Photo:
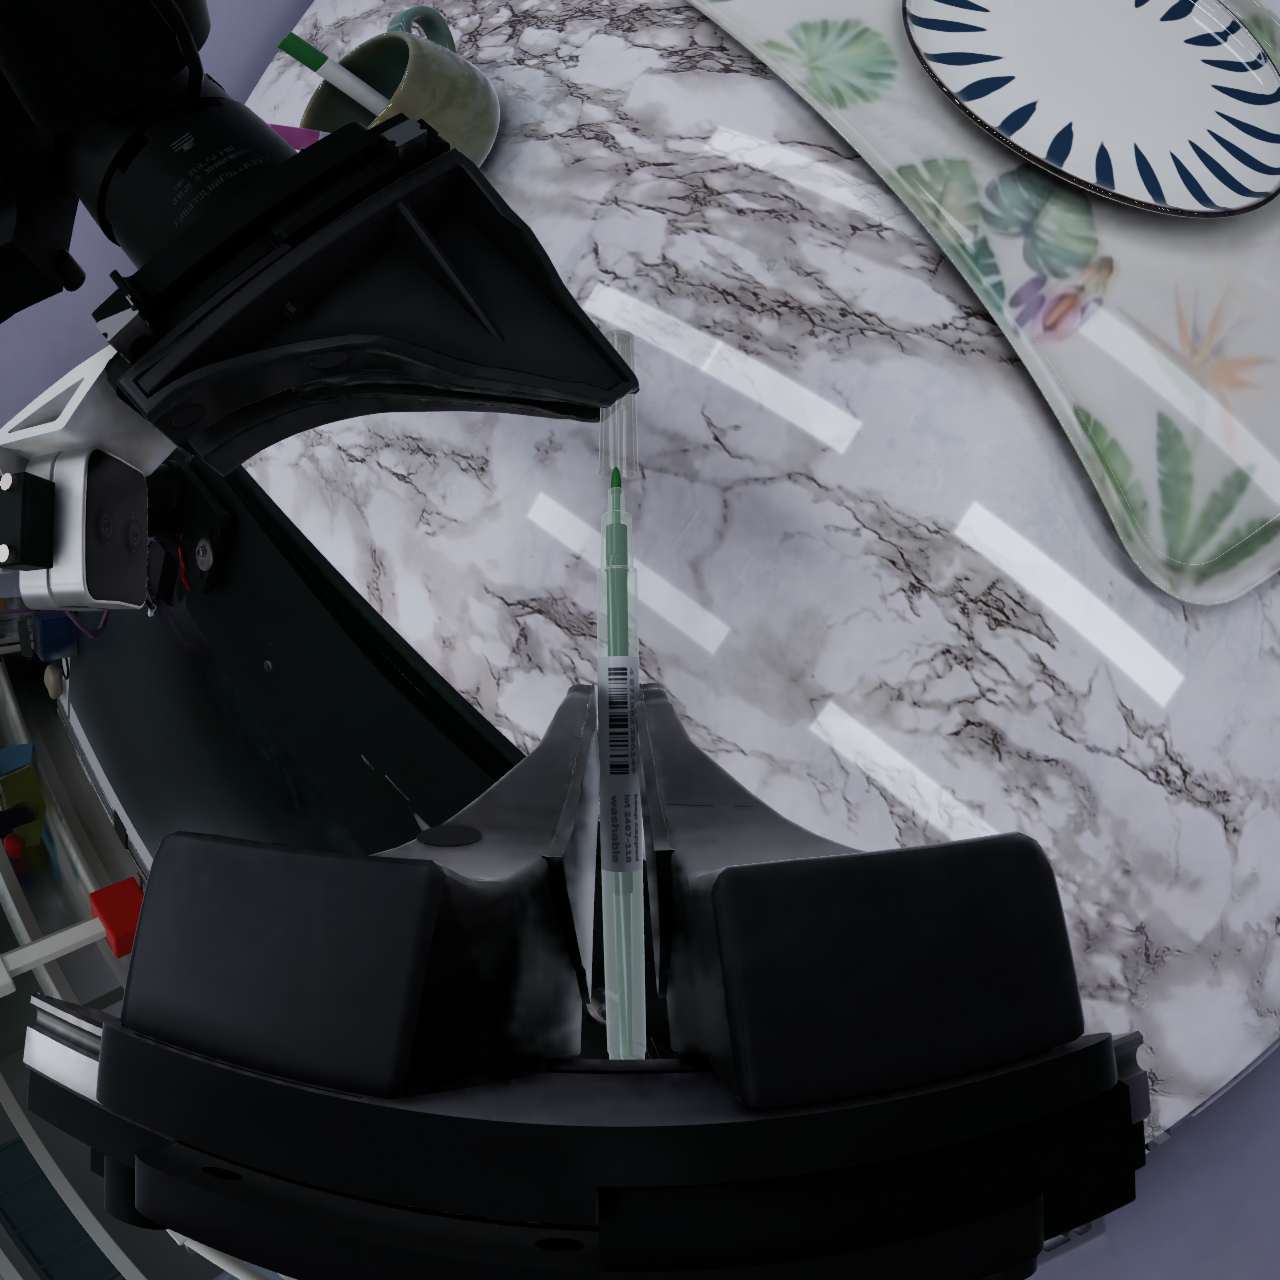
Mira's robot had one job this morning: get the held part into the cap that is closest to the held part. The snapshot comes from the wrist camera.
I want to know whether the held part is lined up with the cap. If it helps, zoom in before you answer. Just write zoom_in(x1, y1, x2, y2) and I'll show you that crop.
zoom_in(560, 410, 690, 540)
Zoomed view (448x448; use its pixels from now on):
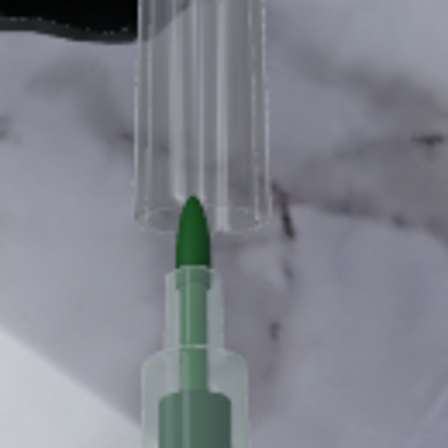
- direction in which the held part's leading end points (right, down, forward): [-0.02, -0.99, 0.14]
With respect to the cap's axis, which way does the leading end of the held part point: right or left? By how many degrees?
0°
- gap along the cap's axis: 0.2 mm
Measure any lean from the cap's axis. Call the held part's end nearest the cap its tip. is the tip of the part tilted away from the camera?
yes
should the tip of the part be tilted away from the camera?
no
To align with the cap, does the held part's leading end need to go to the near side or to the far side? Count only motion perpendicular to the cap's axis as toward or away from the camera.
far side
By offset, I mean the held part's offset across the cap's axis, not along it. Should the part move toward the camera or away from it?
away
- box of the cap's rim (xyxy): [146, 205, 257, 232]
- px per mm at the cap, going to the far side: 3.2
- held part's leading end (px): (193,195)
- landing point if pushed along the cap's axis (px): (192,193)
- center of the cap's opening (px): (201,219)
